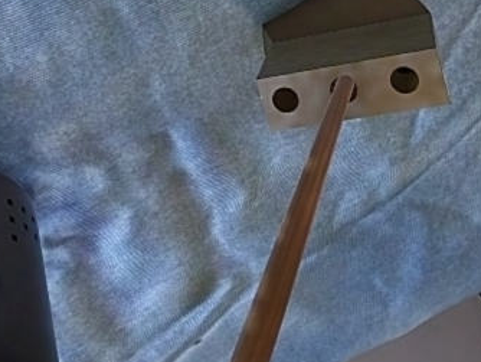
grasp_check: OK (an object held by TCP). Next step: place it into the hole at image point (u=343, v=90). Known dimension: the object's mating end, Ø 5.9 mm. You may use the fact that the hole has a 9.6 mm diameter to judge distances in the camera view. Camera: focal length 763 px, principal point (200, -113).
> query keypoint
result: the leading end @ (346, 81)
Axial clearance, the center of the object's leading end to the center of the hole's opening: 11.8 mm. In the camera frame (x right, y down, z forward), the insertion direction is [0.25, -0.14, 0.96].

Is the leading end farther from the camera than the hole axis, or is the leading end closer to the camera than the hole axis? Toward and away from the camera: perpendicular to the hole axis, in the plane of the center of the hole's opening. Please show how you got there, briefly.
Leading end at (346, 81), hole at (343, 90)
Gap along the axis ≈ 11.8 mm
Pushed straight in, it lands at (348, 68)
Its miss has a component of 22.8 px closer to the camera
Scale that way ≈ 2.71 px/mm
Offset = 22.8 / 2.71 = 8.4 mm
Answer: closer

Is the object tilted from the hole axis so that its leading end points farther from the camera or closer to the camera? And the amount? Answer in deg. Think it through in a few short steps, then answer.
If it were straight, the object would be seen about 22° from end-on
It's seen about 30° from end-on
Its rear end leans 30 - 22 = 8° farther from the camera, so its leading end points closer to the camera
Answer: closer, 8 degrees

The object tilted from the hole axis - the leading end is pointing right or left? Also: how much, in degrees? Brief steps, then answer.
Leading end at (346, 81)
50 mm back along its center line: (316, 167)
If it were straight, that would be at (334, 150)
The difference has a component of 15.1 px left
At about 3.76 px/mm, that's 15.1 / 3.76 = 4.0 mm
Its rear end leans asin(4.0 / 50) = 5° that way, so its leading end points right
Answer: right, 5 degrees
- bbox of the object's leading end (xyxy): [337, 73, 354, 88]
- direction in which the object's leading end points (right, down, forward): [0.34, -0.25, 0.91]
